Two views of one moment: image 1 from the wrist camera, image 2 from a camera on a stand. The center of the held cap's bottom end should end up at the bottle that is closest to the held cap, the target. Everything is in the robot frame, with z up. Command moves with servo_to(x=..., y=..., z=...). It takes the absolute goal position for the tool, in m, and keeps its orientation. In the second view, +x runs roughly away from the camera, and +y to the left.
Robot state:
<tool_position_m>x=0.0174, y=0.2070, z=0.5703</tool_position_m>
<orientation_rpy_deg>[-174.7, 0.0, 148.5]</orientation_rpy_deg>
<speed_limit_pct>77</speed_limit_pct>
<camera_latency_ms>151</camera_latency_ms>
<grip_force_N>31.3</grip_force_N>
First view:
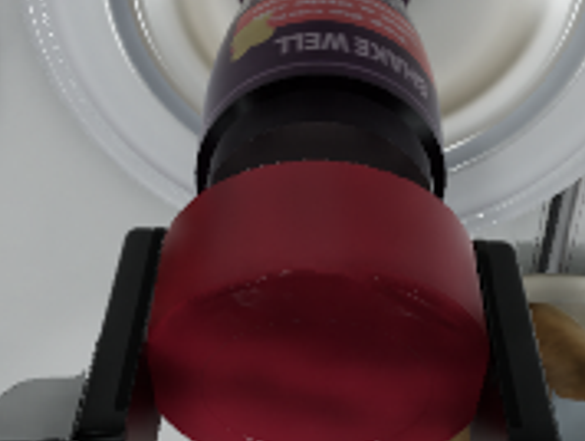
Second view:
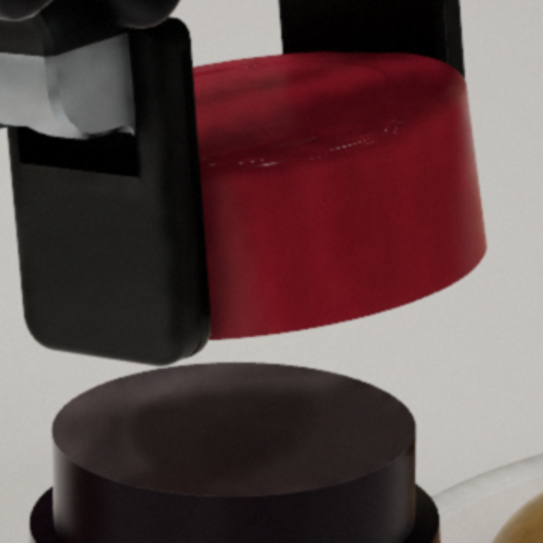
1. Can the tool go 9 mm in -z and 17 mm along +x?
servo_to(x=0.0344, y=0.2070, z=0.5613)
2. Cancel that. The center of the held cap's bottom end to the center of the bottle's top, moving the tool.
servo_to(x=0.0197, y=0.2115, z=0.5510)
